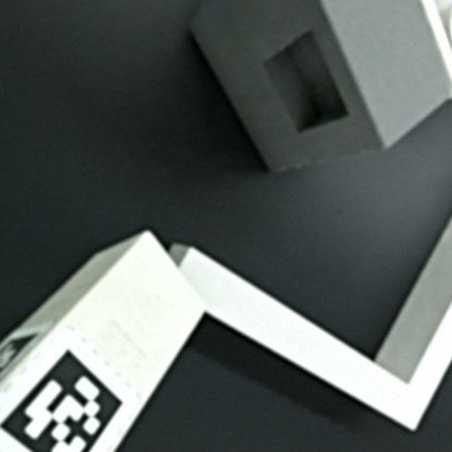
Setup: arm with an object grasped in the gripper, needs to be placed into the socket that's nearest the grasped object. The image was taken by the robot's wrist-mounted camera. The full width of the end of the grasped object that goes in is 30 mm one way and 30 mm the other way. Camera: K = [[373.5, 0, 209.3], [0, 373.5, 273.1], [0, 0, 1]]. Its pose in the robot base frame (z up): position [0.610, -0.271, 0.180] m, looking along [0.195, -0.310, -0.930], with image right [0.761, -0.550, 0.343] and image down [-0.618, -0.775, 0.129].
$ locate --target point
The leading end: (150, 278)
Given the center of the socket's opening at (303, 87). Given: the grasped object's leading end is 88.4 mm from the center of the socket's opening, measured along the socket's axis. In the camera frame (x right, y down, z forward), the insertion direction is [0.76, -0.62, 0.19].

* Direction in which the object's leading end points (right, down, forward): [0.44, -0.63, 0.64]
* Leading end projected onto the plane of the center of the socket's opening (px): (338, 131)

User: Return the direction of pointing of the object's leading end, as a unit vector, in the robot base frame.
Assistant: [0.85, 0.05, -0.53]

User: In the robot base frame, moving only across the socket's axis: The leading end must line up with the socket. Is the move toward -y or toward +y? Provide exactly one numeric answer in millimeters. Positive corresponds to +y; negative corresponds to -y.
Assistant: +20

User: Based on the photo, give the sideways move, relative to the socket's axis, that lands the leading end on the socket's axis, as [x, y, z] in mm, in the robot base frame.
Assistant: [0.0, 19.9, -6.4]

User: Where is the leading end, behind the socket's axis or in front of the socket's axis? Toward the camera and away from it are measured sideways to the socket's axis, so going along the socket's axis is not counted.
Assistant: In front

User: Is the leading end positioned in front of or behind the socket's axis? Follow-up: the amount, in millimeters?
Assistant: 3 mm in front

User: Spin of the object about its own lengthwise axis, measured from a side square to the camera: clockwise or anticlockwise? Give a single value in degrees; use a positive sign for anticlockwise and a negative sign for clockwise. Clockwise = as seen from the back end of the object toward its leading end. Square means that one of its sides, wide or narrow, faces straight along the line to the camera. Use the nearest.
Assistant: -19

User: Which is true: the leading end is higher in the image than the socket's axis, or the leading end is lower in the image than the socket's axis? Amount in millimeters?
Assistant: 21 mm lower

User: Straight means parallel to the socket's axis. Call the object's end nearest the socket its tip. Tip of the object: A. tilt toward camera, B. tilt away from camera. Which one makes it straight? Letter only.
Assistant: A

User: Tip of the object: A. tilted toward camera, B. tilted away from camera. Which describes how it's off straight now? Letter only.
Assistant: B

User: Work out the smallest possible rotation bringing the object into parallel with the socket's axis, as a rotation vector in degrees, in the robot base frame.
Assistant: [0, -32, -3]
